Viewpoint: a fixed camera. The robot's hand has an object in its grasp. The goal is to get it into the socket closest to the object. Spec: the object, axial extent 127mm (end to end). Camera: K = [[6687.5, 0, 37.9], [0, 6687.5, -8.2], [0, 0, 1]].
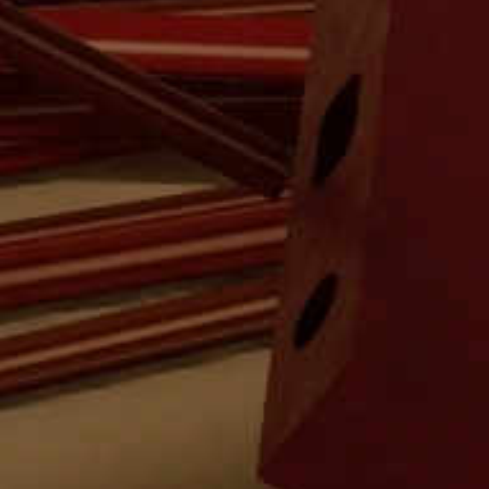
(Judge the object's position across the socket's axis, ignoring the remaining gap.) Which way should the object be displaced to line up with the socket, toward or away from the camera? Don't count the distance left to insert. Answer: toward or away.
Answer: toward

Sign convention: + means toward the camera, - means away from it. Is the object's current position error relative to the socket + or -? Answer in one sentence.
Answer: The error is -.

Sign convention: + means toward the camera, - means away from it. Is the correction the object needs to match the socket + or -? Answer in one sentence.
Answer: The correction is +.

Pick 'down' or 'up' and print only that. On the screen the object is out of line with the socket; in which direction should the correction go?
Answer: up
